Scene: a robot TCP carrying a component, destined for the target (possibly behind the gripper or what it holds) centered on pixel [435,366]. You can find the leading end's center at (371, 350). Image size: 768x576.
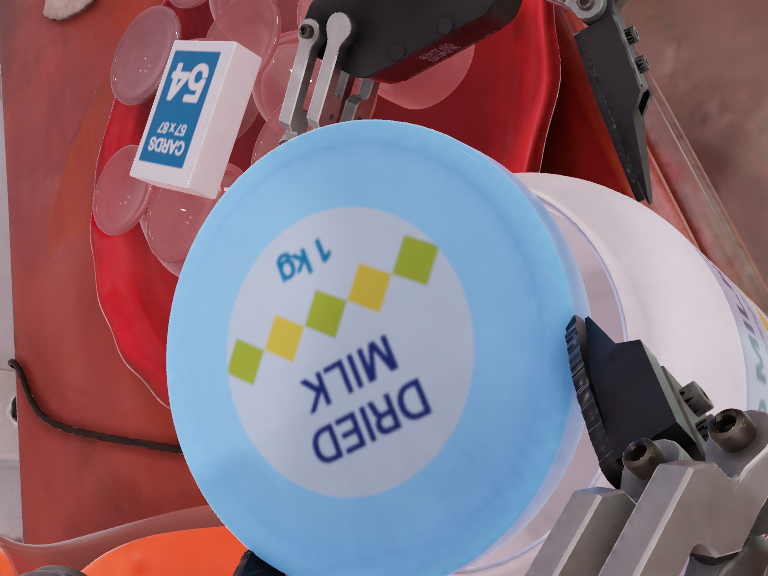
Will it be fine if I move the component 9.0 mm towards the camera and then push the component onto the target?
No. Tilt the component's back end 6° up in the image and 9° away from the camera, pivoting on its leading end. Then make that move, and slide it straight on.
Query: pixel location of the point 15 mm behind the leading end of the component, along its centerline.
(341, 349)
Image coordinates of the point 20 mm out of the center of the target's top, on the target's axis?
(393, 355)
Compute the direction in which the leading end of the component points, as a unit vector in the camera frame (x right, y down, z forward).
[0.48, 0.09, 0.87]
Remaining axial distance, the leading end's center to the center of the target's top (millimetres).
18.2 mm
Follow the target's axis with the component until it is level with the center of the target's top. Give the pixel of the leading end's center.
(409, 361)
